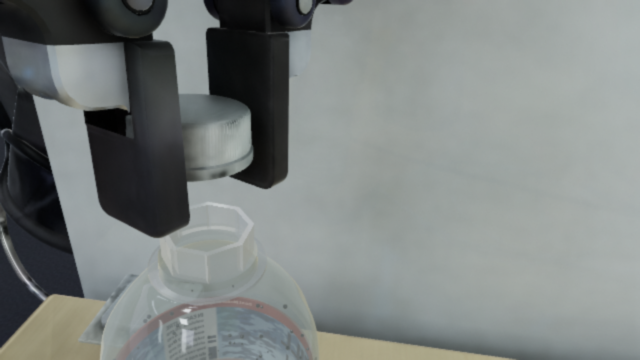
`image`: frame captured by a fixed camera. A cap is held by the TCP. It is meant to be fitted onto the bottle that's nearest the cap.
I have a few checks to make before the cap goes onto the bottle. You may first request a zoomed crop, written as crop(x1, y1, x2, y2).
crop(80, 30, 330, 280)
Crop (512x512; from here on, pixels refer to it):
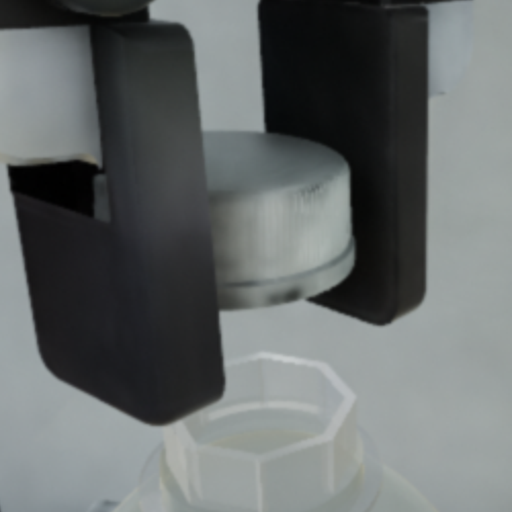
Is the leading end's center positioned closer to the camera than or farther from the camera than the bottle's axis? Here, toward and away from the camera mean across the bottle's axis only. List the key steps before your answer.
Leading end at [229, 260], bottle at [260, 402]
Gap along the axis ≈ 18.3 mm
Pushed straight on, it lands at [238, 391]
Its miss has a component of 13.1 px farther from the camera
Scale that way ≈ 4.59 px/mm
Offset = 13.1 / 4.59 = 2.9 mm
=> Farther
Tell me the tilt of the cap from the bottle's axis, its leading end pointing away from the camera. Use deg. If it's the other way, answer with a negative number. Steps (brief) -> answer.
Leading end at [229, 260]
10 mm back along its center line: [224, 176]
If it were straight, that would be at [223, 179]
The difference has a component of 2.8 px farther from the camera
At about 3.29 px/mm, that's 2.8 / 3.29 = 0.9 mm
Its top leans asin(0.9 / 10) = 5° that way, so its leading end points closer to the camera
=> -5
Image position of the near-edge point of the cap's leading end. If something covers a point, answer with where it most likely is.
[230, 312]
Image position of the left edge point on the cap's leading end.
[94, 264]
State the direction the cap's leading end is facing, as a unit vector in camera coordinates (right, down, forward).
[-0.07, 0.91, 0.41]
